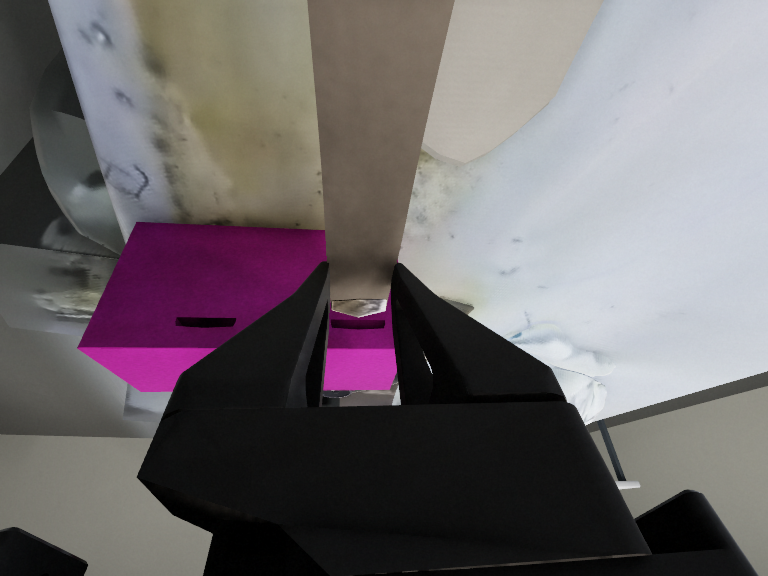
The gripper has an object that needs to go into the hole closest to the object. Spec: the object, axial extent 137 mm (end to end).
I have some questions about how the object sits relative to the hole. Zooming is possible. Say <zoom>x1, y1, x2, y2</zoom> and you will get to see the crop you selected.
<zoom>230, 90, 500, 360</zoom>
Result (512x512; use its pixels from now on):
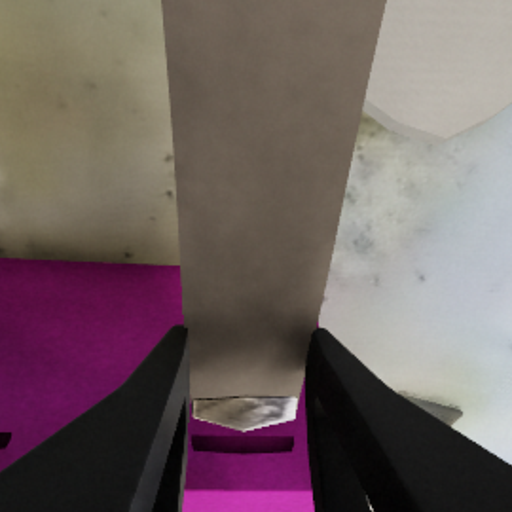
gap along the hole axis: 14.0 mm

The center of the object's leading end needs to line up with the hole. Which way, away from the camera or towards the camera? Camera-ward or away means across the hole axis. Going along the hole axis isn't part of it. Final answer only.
away

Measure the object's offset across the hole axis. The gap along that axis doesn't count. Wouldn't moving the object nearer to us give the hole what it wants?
No
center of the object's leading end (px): (243, 427)
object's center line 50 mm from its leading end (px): (252, 305)
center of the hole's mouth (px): (242, 445)
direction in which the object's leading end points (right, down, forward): [-0.09, 0.51, 0.86]
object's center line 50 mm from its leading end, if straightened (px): (258, 294)
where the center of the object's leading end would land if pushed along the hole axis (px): (240, 453)

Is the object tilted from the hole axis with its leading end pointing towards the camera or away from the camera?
away

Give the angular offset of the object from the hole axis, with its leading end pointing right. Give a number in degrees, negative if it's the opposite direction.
1
